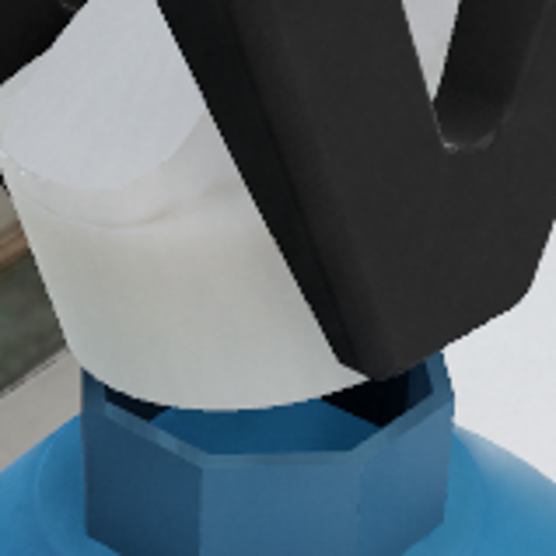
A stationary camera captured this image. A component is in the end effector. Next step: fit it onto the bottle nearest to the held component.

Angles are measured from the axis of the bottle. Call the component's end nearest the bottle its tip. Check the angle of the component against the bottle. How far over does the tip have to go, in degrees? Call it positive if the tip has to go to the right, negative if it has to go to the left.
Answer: -15°
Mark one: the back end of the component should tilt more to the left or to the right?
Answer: right
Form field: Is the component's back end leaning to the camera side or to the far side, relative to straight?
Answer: The back end leans 5° to the camera side.
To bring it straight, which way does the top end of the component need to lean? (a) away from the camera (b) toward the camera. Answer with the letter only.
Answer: a
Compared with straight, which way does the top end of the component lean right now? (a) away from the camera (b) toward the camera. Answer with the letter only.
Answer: b
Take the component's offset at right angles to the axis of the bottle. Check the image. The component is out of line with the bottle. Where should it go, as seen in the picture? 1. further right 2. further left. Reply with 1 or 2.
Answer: 2
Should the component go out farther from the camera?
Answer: No
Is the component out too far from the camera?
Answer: Yes
